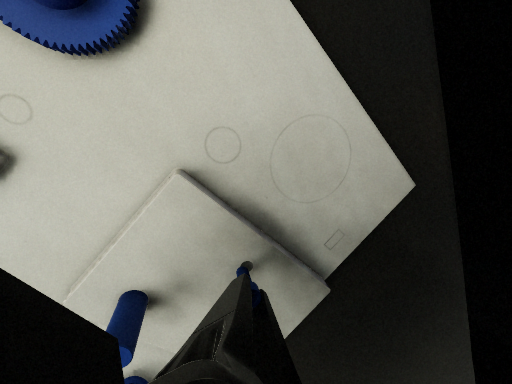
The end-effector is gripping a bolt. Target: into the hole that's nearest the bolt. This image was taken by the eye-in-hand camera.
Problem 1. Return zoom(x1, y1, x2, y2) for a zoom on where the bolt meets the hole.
zoom(190, 220, 290, 320)
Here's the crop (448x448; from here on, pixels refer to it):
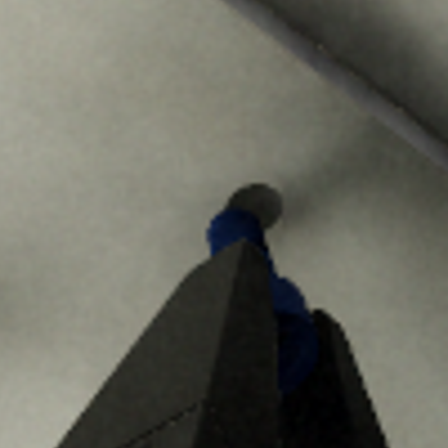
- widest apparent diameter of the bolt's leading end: 55 px
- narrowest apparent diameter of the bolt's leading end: 47 px
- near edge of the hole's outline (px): [246, 186]
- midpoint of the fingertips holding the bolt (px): [253, 292]
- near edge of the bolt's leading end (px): [225, 206]
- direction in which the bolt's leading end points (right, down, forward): [-0.22, -0.20, 0.95]
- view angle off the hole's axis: 38.2°
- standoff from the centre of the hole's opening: 2 mm
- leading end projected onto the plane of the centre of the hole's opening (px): [230, 221]
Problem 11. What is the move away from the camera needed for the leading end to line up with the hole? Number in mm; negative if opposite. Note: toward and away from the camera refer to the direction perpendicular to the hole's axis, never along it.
0
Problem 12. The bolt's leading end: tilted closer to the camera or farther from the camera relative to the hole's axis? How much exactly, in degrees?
Unclear from this view: somewhere between 10.0° closer and 21.0° farther. A closer look or another angle would help.
